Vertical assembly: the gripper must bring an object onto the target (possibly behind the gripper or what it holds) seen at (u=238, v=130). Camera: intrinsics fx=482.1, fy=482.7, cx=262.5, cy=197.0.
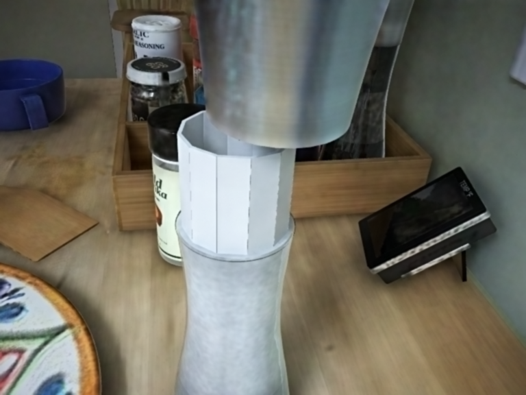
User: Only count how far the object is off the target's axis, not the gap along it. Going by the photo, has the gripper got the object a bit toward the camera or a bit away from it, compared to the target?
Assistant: A bit toward the camera, 6 mm.
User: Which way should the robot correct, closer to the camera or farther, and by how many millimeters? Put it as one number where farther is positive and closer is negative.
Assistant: +6 mm
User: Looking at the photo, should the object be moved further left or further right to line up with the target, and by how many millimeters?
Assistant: Further left, 13 mm
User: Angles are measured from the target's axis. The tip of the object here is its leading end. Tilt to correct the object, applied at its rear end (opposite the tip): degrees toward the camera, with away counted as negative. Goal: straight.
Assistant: -3°
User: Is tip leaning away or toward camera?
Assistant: away
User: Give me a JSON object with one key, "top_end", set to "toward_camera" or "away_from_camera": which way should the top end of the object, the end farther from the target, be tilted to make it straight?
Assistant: {"top_end": "away_from_camera"}
